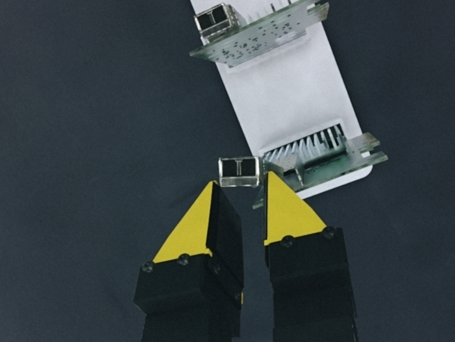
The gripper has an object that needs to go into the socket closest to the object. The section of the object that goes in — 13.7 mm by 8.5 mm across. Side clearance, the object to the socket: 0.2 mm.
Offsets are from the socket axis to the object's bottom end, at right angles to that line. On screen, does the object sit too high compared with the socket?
Yes
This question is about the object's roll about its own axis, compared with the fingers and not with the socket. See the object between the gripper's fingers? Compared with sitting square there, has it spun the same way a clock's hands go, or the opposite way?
It has spun the same way as a clock's hands, by 11.2°.
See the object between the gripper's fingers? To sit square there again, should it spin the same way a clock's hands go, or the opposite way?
It should spin the opposite way to a clock's hands, by 11.2°.
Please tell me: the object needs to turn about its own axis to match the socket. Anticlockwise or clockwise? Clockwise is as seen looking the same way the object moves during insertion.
Anticlockwise
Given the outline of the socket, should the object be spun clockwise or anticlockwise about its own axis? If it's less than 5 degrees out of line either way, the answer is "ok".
Anticlockwise
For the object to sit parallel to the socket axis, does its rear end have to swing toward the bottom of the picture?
Yes
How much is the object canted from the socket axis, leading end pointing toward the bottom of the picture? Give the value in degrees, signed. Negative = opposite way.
13.3
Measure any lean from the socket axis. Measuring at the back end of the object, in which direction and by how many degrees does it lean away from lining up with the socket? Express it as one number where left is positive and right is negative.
+5.8°
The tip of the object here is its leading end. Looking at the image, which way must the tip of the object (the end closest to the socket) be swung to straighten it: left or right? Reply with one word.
left
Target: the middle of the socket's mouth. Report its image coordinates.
[283, 183]
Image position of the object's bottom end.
[268, 177]
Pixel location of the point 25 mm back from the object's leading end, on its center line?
[257, 174]
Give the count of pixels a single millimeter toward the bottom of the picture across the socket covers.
2.2
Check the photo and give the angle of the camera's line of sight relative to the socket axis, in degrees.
11.7 degrees
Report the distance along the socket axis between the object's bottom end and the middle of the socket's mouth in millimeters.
Can't tell exactly from nearly end-on: about 0 to 12 mm. A look from the side would settle it.
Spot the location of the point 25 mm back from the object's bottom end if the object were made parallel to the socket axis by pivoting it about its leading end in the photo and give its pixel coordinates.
[263, 189]
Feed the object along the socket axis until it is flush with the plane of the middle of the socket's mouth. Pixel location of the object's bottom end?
[269, 176]
